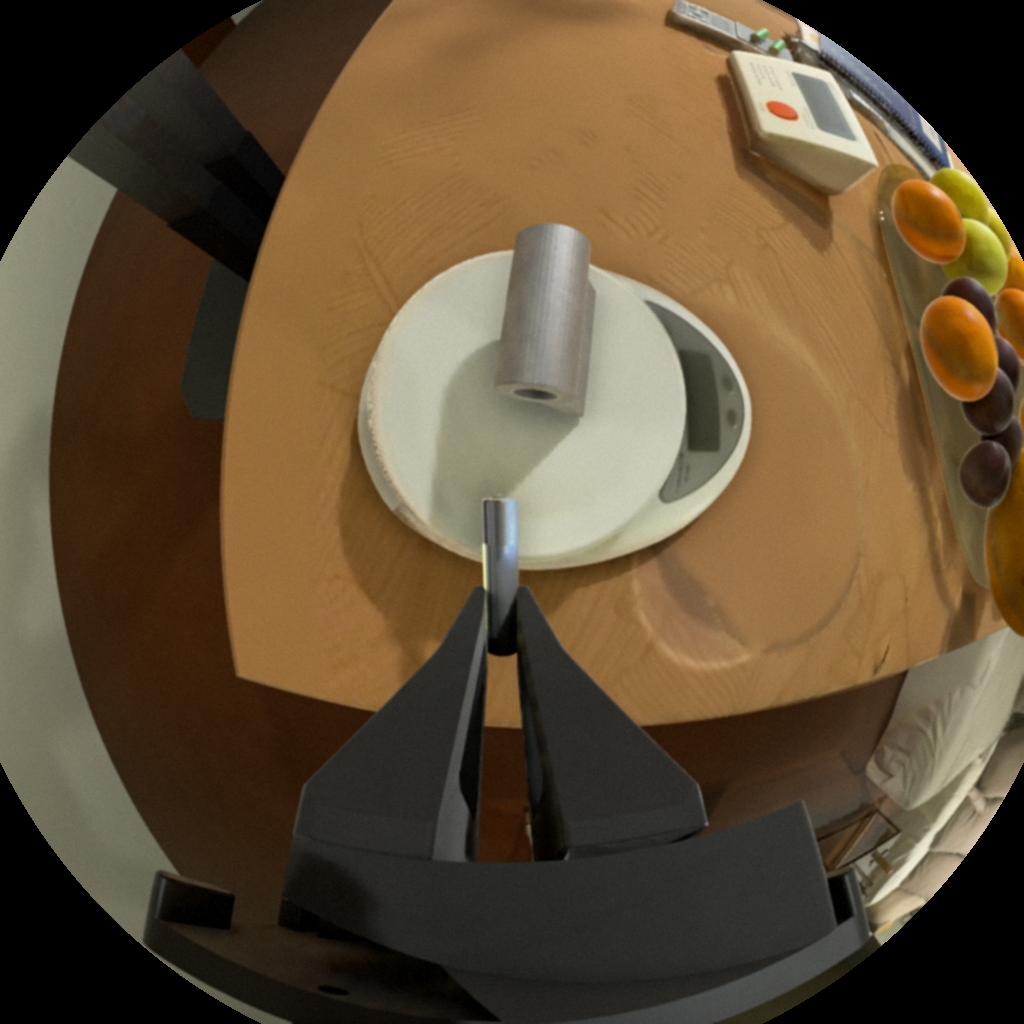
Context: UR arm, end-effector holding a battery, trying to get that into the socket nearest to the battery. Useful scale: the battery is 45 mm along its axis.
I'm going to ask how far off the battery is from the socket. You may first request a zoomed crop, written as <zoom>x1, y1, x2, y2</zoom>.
<zoom>290, 310, 650, 670</zoom>
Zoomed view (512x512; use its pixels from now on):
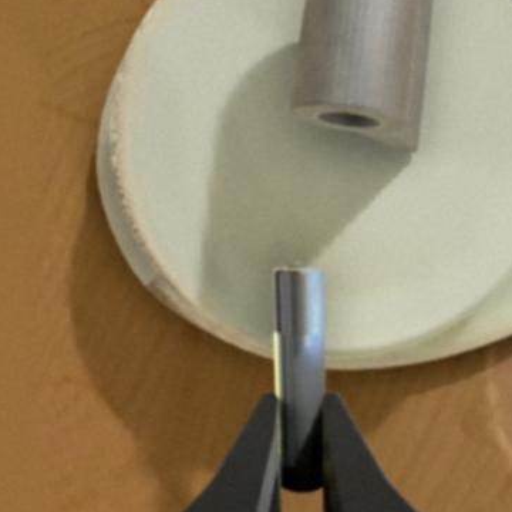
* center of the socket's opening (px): [347, 120]
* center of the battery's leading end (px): [297, 262]
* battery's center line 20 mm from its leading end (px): [298, 367]
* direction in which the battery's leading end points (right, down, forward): [-0.01, -0.99, -0.10]
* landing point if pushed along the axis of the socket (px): [315, 122]
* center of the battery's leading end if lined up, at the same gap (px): [328, 268]
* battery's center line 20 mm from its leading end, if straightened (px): [284, 366]

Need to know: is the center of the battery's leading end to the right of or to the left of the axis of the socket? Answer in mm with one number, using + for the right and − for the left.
-5.8

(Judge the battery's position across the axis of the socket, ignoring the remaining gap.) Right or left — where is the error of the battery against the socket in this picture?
Left

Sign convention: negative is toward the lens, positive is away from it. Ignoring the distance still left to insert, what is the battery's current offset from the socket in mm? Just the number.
6.0

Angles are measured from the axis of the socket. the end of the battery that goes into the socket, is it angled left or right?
left

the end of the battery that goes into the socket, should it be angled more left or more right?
right
